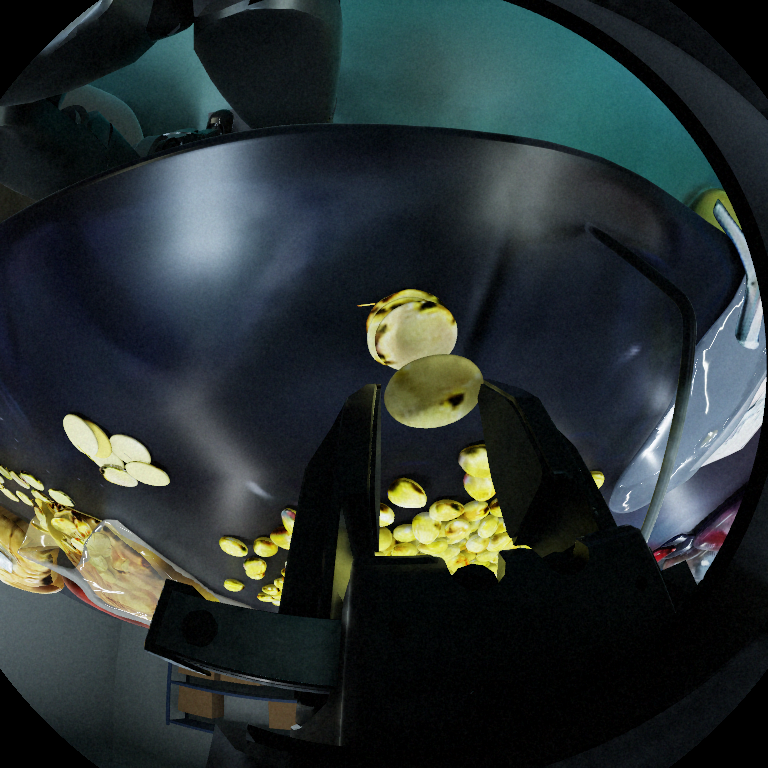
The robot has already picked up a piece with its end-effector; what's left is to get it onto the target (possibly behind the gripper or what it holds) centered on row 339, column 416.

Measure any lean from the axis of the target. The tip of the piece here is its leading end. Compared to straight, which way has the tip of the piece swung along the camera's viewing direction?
Toward the camera

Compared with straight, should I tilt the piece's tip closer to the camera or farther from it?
Farther from the camera.

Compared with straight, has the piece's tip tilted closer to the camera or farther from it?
Closer to the camera.
